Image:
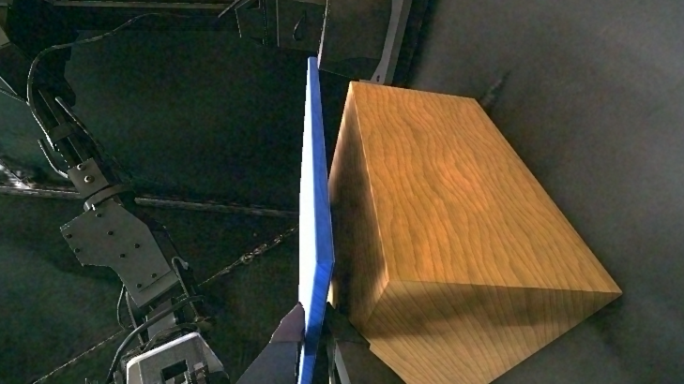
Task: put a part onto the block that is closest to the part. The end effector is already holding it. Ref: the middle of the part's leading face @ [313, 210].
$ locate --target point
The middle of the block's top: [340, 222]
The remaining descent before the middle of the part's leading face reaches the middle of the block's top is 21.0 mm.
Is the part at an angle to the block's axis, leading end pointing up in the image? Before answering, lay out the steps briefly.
Leading end at [313, 210]
10 mm back along its center line: [297, 209]
If it were straight, that would be at [297, 208]
The difference has a component of 1.0 px down in the image
At about 1.63 px/mm, that's 1.0 / 1.63 = 0.6 mm
Its rear end leans asin(0.6 / 10) = 3° that way, so its leading end points up in the image
=> Yes
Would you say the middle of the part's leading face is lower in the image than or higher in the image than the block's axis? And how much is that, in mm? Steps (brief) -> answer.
Leading end at [313, 210], block at [340, 222]
Gap along the axis ≈ 21.0 mm
Pushed straight on, it lands at [346, 213]
Its miss has a component of 9.4 px up in the image
Scale that way ≈ 1.53 px/mm
Offset = 9.4 / 1.53 = 6.1 mm
=> Higher, 6.1 mm
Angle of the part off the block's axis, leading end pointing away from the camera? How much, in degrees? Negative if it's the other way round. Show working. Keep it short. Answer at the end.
If it were straight, the part would be seen about 85° from end-on
It's seen about 86° from end-on
Its rear end leans 86 - 85 = 1° away from the camera, so its leading end points toward the camera
=> -1
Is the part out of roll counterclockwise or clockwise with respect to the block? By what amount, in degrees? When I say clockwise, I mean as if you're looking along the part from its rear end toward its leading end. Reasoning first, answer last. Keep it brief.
Across its leading end, its midline runs from [311, 136] to [318, 349]
Matched to the block, that would run from [311, 135] to [317, 350]
So it's rolled about 1° counterclockwise
=> Counterclockwise, 1°
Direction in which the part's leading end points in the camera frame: [0.99, 0.04, 0.12]
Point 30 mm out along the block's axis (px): [296, 218]
